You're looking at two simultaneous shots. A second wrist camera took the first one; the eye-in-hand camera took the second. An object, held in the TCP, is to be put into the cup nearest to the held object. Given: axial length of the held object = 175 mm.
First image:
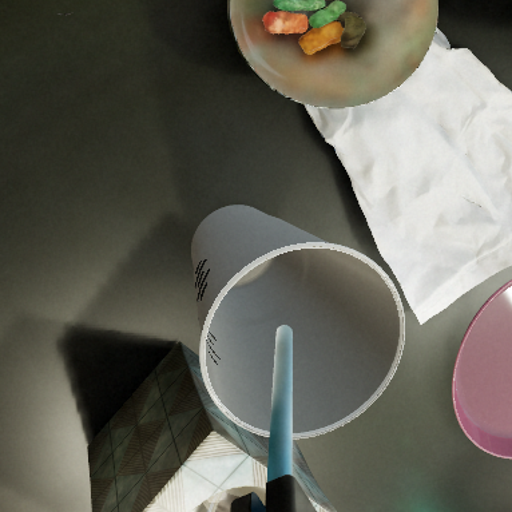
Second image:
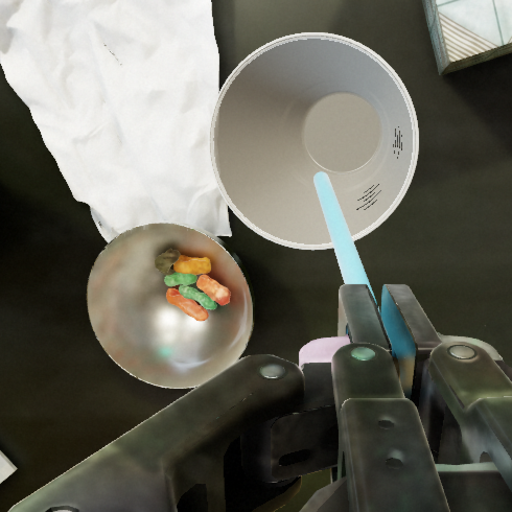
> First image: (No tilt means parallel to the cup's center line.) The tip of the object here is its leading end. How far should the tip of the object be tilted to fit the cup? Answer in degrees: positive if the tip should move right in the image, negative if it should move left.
-15.6°
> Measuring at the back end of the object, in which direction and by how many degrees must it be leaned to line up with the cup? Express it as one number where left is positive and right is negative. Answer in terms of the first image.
-15.6°
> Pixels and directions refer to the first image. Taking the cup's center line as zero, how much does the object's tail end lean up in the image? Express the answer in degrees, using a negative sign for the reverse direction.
4.3
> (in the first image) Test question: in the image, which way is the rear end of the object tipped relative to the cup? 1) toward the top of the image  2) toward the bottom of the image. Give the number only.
1
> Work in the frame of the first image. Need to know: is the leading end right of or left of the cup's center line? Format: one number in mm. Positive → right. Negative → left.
-11
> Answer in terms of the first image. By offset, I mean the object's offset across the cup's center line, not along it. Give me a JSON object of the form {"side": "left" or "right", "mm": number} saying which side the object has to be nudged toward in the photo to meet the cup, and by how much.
{"side": "right", "mm": 11}
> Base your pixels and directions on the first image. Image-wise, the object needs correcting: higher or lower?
Lower
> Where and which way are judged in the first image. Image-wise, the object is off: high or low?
High
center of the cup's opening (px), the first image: (307, 347)
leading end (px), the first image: (284, 331)
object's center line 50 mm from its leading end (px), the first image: (282, 376)
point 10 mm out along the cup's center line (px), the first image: (313, 356)
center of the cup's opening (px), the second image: (310, 145)
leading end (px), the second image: (320, 178)
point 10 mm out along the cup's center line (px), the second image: (307, 146)
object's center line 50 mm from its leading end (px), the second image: (333, 214)
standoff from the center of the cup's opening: 3 mm
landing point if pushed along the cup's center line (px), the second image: (321, 178)
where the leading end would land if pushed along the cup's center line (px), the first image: (282, 328)
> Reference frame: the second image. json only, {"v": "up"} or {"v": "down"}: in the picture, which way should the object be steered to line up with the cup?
{"v": "up"}
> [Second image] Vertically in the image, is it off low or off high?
Low
